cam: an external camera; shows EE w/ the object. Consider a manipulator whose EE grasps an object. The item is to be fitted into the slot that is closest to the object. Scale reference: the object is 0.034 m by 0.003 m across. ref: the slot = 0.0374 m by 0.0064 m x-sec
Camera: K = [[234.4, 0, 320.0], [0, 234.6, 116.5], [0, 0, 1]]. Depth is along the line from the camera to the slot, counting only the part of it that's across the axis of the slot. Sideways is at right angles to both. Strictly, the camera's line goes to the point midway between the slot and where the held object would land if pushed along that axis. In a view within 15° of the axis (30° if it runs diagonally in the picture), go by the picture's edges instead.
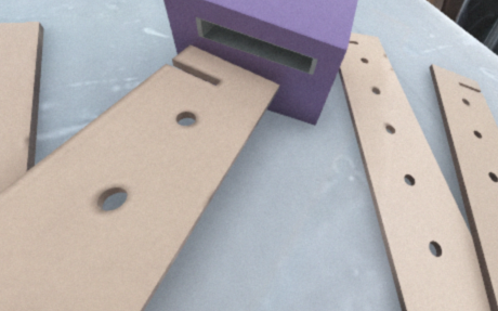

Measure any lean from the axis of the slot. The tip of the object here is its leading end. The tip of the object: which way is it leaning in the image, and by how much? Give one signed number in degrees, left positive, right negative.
-4°

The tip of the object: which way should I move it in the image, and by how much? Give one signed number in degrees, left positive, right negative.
4°

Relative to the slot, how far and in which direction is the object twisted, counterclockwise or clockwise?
It's twisted 4° clockwise.

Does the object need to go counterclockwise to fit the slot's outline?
Yes

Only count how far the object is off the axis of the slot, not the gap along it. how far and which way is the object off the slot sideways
1.9 mm left

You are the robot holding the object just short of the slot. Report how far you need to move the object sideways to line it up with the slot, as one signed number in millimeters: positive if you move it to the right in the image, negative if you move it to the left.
+1.9 mm

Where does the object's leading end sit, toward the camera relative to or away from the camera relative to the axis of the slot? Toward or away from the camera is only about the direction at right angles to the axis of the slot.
Away

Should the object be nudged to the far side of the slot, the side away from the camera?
No
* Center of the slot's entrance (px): (257, 47)
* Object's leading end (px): (235, 68)
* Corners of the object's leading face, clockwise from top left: (190, 44), (279, 85), (278, 90), (191, 51)
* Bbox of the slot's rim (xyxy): [200, 19, 313, 73]
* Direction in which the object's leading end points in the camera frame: [0.26, -0.69, 0.67]
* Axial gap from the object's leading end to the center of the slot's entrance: 1.4 mm
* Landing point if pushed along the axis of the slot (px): (237, 66)
